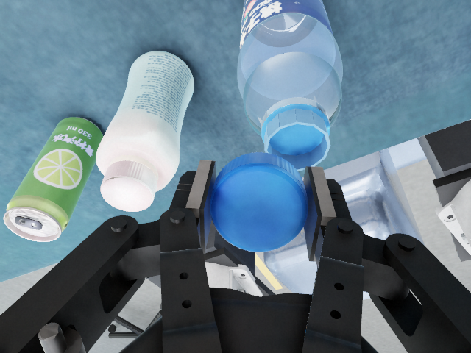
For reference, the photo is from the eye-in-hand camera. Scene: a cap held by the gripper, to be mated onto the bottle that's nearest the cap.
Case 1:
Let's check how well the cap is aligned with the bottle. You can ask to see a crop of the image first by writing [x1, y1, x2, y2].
[130, 50, 410, 330]
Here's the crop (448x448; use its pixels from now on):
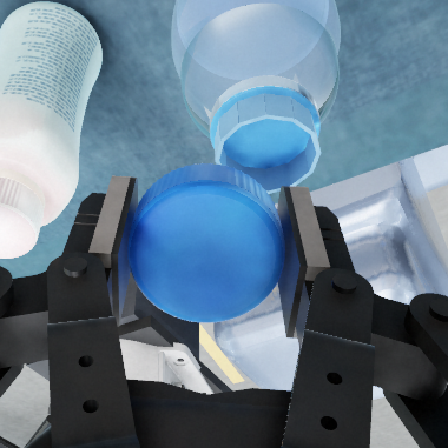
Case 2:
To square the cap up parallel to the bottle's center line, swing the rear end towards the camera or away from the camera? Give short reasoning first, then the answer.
If it were straight, the cap would be seen about 48° from end-on
It's seen about 24° from end-on
Its rear end leans 48 - 24 = 24° towards the camera, so its leading end points away from the camera
=> away
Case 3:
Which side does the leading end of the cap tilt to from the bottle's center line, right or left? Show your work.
Leading end at (205, 233)
10 mm back along its center line: (206, 249)
If it were straight, that would be at (206, 261)
The difference has a component of 1.3 px right
At about 3.87 px/mm, that's 1.3 / 3.87 = 0.3 mm
Its rear end leans asin(0.3 / 10) = 2° that way, so its leading end points left
=> left
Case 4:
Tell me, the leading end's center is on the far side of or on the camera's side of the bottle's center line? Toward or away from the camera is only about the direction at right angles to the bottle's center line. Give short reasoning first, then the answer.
Leading end at (205, 233), bottle at (267, 156)
Gap along the axis ≈ 42.2 mm
Pushed straight on, it lands at (205, 135)
Its miss has a component of 25.8 px towards the camera
Scale that way ≈ 2.35 px/mm
Offset = 25.8 / 2.35 = 11.0 mm
=> camera's side
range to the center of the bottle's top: 20.0 cm
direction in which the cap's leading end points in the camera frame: [0.06, -0.36, 0.93]
